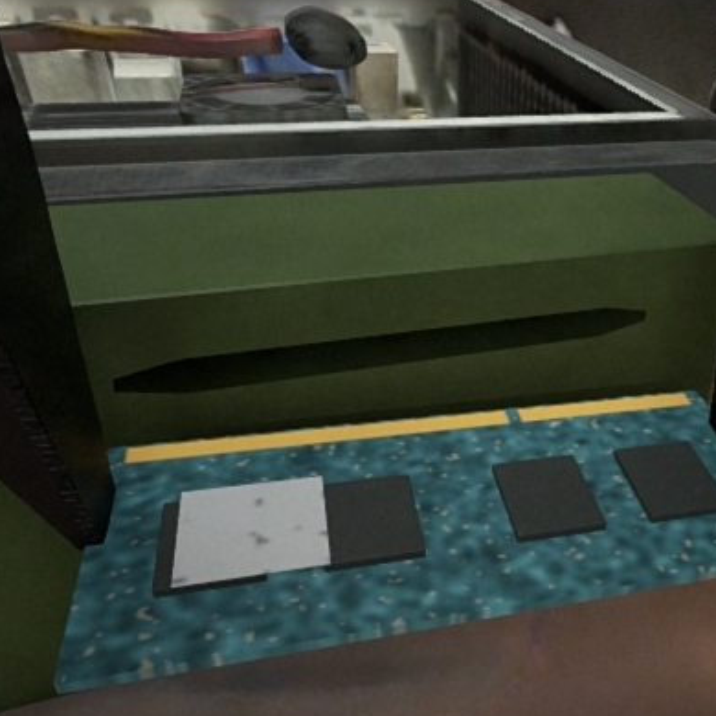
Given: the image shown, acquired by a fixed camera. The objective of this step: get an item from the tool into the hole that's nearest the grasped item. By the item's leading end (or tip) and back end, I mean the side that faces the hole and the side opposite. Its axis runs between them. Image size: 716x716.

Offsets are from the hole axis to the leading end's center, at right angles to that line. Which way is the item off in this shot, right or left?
It's off to the left.

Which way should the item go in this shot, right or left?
It should go right.

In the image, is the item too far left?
Yes

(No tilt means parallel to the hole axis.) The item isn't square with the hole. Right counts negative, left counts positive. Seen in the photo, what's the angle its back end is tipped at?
6°

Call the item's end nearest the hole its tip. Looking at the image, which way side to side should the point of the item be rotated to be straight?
Left

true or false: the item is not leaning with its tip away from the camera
false

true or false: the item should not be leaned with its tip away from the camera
true

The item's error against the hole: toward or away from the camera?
Away
